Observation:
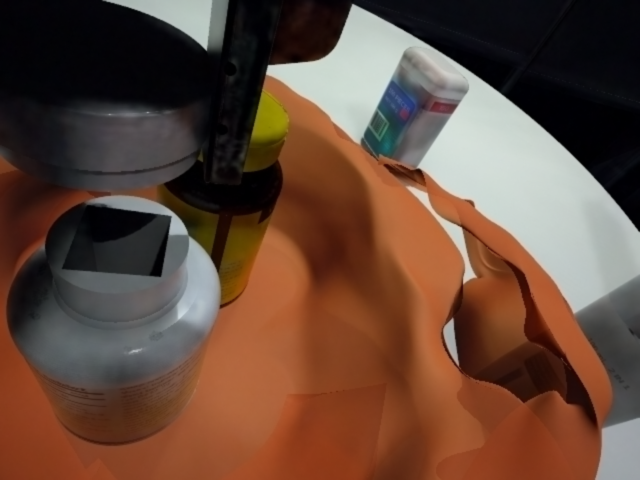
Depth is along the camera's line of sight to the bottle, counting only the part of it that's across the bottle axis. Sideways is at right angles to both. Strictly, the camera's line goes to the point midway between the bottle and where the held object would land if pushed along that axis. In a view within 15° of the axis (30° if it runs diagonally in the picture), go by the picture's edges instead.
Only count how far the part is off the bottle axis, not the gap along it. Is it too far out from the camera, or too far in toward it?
Too far out from the camera, 4 mm.
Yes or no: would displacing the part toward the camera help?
Yes
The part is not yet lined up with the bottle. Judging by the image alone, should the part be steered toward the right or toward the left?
Toward the right
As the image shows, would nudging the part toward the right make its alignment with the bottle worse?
No
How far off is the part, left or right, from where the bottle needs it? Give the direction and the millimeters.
1 mm left
